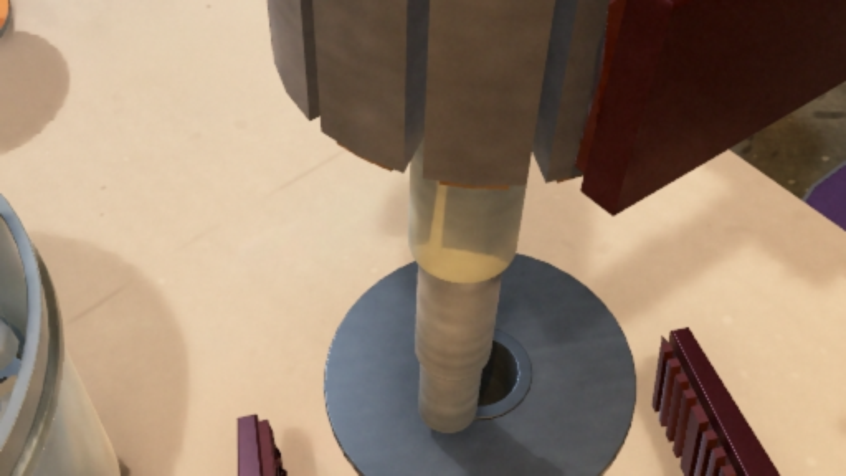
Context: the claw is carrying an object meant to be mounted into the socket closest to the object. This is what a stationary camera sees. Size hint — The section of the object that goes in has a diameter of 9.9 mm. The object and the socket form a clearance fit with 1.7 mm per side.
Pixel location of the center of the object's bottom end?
(447, 410)

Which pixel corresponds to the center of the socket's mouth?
(478, 371)

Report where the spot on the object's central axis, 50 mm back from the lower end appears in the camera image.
(464, 215)

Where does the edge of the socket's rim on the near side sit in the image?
(479, 405)

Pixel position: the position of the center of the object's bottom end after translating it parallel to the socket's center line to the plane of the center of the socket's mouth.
(447, 414)

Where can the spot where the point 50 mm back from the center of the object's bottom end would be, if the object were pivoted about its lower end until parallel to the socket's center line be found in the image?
(438, 229)

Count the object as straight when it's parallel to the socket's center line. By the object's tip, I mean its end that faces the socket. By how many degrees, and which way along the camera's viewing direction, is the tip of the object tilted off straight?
2.7° toward the camera

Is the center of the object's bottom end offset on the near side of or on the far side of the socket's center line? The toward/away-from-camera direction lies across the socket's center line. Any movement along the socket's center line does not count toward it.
near side

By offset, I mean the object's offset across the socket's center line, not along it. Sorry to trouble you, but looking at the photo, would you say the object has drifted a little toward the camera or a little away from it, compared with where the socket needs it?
toward

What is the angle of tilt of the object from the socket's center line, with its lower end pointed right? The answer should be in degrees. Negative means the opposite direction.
-4.0

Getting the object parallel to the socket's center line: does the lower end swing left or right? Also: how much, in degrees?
right, 4.0°
